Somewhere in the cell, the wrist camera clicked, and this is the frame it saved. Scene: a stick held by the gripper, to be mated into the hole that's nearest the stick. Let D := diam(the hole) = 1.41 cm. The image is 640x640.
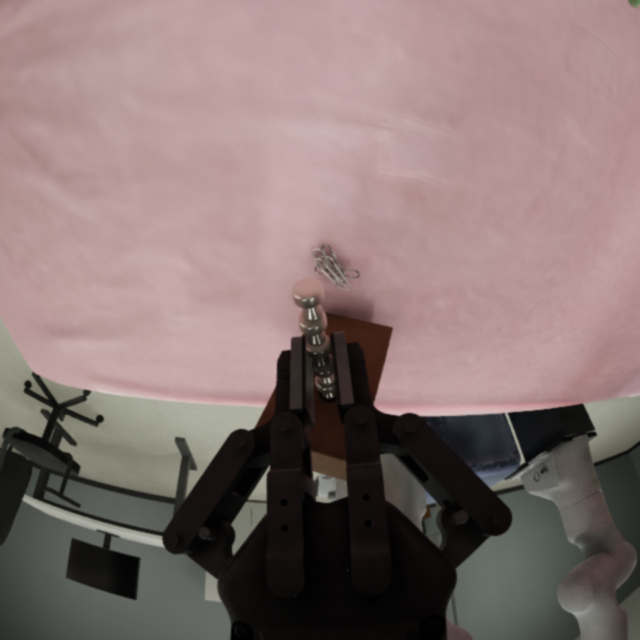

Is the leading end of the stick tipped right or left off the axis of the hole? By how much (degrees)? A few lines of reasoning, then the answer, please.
Leading end at [329, 393]
50 mm back along its center line: [316, 341]
If it were straight, that would be at [331, 332]
The difference has a component of 14.7 px left
At about 2.25 px/mm, that's 14.7 / 2.25 = 6.5 mm
Its tail end leans asin(6.5 / 50) = 7° that way, so its leading end points right
=> 7 degrees right

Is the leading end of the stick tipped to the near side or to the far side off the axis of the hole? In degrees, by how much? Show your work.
If it were straight, the stick would be seen about 33° from end-on
It's seen about 28° from end-on
Its tail end leans 33 - 28 = 5° to the near side, so its leading end points to the far side
=> 5 degrees to the far side

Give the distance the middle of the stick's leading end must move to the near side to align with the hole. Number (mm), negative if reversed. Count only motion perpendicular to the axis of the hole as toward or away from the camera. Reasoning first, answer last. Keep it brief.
Leading end at [329, 393], hole at [330, 391]
Gap along the axis ≈ 5.3 mm
Pushed straight in, it lands at [329, 398]
Its miss has a component of 6.3 px to the near side
Scale that way ≈ 1.43 px/mm
Offset = 6.3 / 1.43 = 4.4 mm
=> -4.4

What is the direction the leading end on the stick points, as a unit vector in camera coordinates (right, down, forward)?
[0.14, 0.64, 0.75]

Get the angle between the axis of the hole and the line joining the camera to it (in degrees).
33
